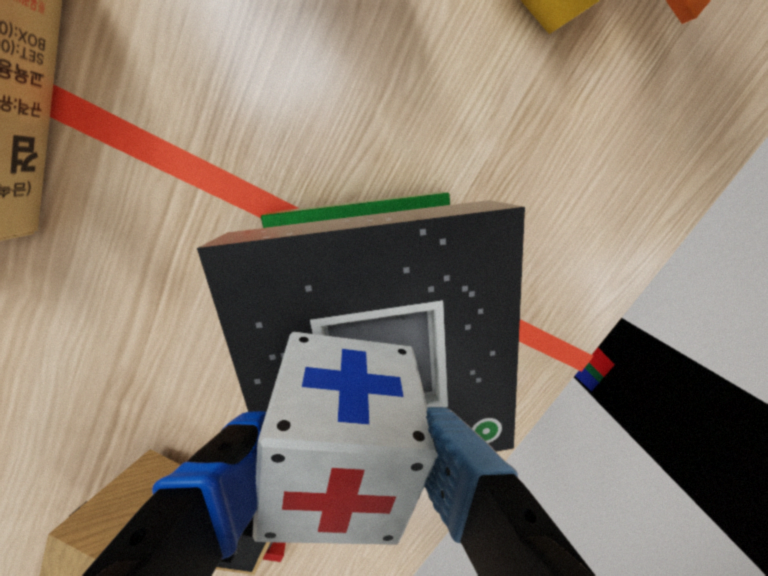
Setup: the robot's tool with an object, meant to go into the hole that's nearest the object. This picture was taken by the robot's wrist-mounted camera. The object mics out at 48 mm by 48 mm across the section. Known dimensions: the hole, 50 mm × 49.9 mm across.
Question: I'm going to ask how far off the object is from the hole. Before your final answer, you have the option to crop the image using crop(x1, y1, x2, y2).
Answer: crop(120, 170, 500, 550)
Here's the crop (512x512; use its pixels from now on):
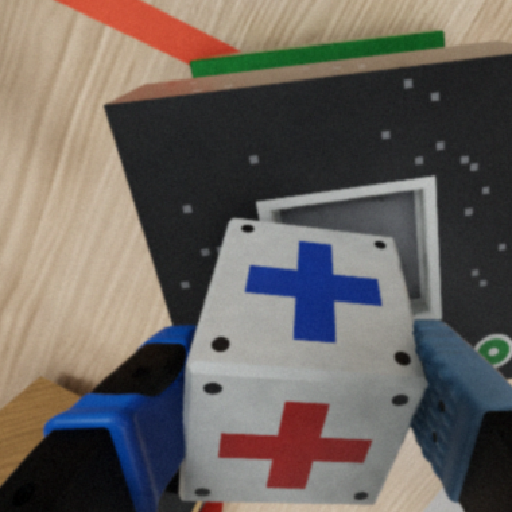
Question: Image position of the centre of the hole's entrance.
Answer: (356, 265)
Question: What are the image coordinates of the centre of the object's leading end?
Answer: (302, 286)
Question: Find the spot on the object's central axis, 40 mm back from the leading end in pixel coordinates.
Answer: (297, 412)
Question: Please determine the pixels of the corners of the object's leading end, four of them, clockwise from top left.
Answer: (230, 214), (395, 235), (360, 345), (218, 333)
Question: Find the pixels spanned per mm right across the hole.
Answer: 2.9
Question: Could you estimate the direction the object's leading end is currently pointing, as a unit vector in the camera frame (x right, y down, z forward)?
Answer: [-0.08, -0.47, 0.88]
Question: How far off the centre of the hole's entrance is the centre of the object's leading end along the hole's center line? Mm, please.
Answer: 12 mm
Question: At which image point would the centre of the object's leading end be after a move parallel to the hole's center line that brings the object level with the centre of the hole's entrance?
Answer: (302, 265)
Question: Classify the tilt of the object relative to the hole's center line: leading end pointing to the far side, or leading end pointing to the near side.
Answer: near side
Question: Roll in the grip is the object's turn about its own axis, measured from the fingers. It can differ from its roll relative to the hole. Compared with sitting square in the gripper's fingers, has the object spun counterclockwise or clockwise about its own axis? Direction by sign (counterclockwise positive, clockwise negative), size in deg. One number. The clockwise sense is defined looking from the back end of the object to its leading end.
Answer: -9
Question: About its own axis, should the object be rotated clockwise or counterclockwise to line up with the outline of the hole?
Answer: counterclockwise
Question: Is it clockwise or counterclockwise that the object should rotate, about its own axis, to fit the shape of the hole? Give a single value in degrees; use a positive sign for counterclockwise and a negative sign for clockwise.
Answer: 17
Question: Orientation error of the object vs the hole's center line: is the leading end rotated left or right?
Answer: right
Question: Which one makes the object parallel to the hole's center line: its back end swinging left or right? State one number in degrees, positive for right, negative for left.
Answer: 3
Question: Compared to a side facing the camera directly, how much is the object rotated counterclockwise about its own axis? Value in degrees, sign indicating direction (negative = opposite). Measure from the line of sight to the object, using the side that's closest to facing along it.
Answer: -7
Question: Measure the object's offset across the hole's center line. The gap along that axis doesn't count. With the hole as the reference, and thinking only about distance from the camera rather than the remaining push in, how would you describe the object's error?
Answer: Closer to the camera than the target
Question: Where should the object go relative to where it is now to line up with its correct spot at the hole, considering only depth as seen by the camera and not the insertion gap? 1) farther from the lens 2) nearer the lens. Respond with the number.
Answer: 1
